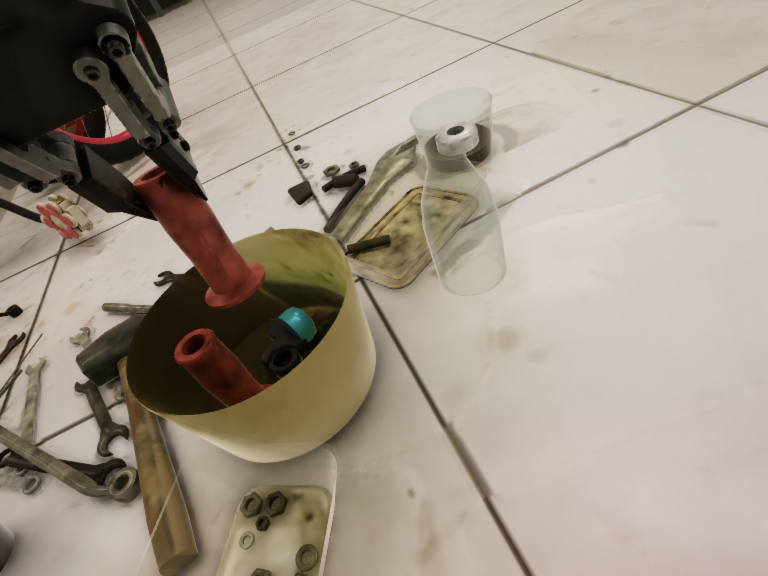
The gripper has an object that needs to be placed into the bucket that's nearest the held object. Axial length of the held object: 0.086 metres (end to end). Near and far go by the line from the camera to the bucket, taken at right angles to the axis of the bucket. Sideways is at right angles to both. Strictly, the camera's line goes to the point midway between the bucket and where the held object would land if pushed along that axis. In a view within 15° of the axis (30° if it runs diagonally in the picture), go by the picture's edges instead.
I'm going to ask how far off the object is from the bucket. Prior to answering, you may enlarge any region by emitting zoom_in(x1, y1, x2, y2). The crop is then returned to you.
zoom_in(20, 50, 480, 510)
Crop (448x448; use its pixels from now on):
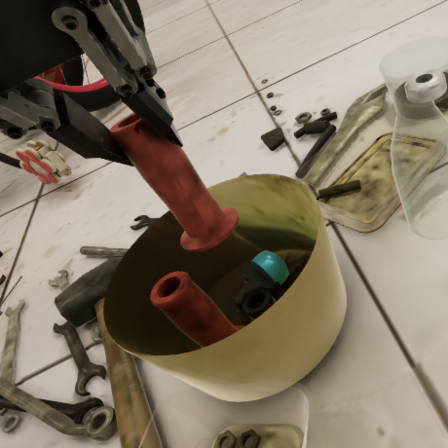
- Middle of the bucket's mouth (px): (211, 250)
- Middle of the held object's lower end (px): (211, 230)
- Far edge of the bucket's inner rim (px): (178, 205)
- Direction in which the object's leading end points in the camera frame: [0.33, 0.73, 0.60]
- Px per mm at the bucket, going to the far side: 0.8
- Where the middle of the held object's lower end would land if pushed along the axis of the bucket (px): (221, 243)
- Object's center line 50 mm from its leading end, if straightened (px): (168, 174)
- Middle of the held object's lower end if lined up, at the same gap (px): (201, 237)
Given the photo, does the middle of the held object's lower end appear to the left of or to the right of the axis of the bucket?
Right
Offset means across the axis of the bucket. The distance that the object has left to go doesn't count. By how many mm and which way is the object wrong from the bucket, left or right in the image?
7.9 mm right
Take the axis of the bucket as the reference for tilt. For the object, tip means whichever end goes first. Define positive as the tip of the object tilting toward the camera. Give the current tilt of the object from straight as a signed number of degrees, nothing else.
5
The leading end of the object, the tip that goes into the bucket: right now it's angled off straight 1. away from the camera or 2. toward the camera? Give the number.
2
